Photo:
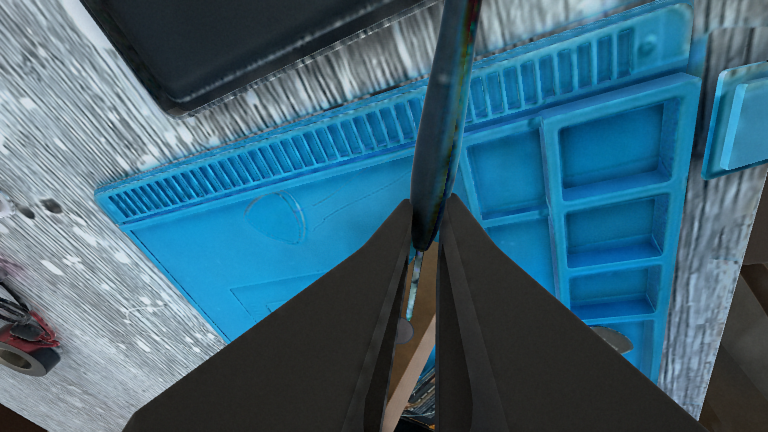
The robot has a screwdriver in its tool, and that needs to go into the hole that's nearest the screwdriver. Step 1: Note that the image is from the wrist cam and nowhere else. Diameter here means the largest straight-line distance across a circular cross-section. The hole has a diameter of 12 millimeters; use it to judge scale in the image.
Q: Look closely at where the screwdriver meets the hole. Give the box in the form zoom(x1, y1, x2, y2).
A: zoom(330, 250, 510, 430)
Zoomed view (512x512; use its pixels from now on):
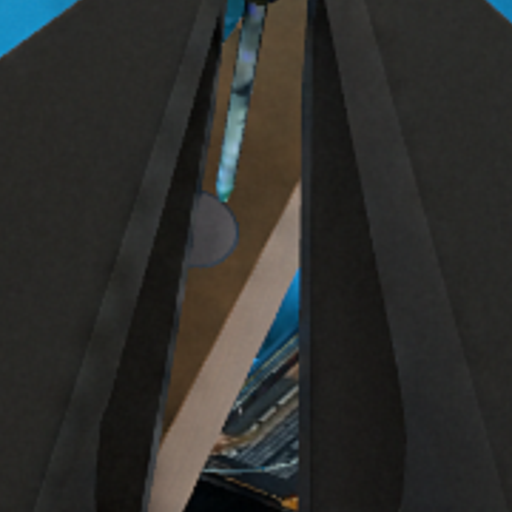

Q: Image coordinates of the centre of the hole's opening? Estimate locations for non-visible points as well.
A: [192, 226]

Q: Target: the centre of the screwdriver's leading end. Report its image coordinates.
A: [222, 200]

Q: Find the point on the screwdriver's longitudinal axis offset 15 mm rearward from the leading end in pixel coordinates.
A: [237, 115]

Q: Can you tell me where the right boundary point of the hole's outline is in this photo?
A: [235, 236]

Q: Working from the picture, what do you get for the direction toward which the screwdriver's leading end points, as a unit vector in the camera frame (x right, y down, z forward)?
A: [-0.07, 0.83, 0.55]

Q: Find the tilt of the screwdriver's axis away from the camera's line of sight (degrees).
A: 39.4

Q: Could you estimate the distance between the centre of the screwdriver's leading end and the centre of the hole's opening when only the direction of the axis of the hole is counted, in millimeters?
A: 15

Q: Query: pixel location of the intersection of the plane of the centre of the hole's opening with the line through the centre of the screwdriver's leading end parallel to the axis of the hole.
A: [208, 273]

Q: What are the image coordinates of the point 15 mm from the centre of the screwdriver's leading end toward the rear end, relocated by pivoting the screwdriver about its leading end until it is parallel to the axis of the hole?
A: [238, 117]

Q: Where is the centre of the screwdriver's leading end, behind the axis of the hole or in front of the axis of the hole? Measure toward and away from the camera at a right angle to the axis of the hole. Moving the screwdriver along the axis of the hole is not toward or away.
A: In front

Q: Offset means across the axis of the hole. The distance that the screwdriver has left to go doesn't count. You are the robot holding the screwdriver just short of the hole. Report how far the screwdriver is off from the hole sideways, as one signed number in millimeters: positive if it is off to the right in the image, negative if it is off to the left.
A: +3 mm

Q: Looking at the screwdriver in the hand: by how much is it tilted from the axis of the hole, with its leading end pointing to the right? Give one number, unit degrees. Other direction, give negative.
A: 0.8

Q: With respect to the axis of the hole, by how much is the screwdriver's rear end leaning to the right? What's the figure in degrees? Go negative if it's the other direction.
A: -0.8

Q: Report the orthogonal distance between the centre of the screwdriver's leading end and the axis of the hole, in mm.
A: 7
